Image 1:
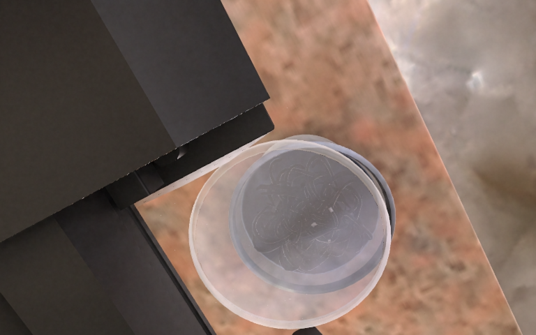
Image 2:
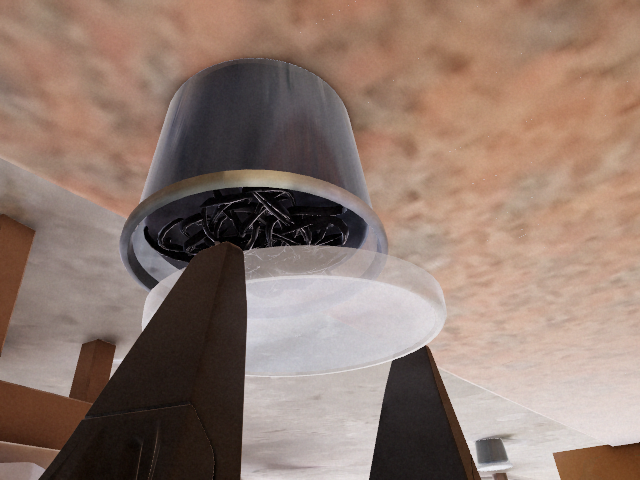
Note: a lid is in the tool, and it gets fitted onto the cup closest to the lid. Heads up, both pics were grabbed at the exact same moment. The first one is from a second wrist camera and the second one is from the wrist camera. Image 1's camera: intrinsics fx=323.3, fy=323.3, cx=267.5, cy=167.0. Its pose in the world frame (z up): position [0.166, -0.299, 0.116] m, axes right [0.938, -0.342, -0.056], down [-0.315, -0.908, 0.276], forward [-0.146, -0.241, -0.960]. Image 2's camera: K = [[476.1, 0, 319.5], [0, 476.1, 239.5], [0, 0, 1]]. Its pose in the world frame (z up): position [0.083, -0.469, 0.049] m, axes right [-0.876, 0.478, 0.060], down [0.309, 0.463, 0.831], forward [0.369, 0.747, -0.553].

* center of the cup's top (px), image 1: (310, 224)
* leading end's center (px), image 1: (288, 236)
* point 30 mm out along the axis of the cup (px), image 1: (316, 259)
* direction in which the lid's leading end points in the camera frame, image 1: [0.05, -0.22, 0.97]
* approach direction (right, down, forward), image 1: [0.06, -0.28, 0.96]
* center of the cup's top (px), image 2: (258, 266)
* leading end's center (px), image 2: (296, 317)
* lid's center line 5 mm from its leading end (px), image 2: (297, 333)
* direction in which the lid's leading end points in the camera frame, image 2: [-0.06, -0.86, 0.50]
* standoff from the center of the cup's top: 17 mm
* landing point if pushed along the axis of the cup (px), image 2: (295, 266)
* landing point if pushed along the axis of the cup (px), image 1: (288, 219)
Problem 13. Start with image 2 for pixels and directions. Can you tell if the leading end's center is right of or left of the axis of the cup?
right
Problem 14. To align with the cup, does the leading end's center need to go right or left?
left
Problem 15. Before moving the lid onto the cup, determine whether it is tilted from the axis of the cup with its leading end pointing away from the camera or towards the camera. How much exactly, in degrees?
towards, 3 degrees
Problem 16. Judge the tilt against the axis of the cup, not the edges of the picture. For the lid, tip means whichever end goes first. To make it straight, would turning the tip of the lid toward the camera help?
No
